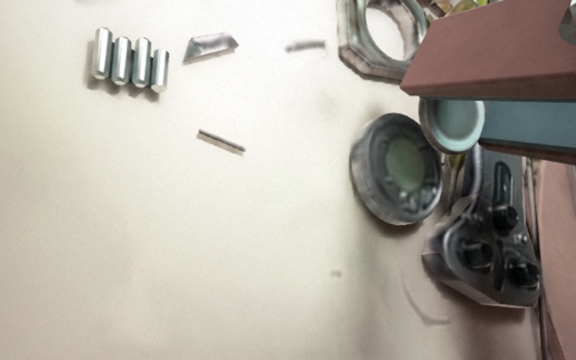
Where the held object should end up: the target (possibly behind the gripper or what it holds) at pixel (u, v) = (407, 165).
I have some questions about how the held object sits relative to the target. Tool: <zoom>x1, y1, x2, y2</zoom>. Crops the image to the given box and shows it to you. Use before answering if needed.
<zoom>296, 30, 576, 310</zoom>
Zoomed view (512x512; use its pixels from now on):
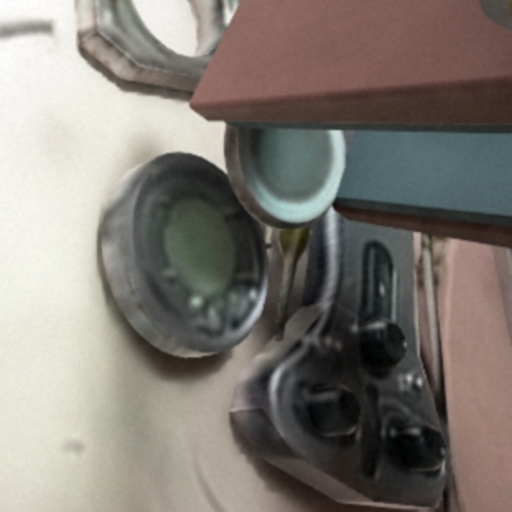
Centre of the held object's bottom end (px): (279, 152)
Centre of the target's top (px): (203, 248)
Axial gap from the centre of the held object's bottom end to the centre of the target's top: 13 mm
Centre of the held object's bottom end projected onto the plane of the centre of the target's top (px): (213, 179)
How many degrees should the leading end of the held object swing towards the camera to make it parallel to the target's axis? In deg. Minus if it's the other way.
8
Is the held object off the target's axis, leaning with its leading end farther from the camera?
Yes
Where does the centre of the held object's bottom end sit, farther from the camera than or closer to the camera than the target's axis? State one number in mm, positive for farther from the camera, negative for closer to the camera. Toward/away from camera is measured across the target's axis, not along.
8
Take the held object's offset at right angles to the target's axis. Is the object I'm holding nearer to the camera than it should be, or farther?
It's farther than it should be.
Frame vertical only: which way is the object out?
Toward the top
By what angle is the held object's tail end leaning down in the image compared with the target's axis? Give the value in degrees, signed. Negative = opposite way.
10
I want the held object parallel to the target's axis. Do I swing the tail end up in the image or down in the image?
Up
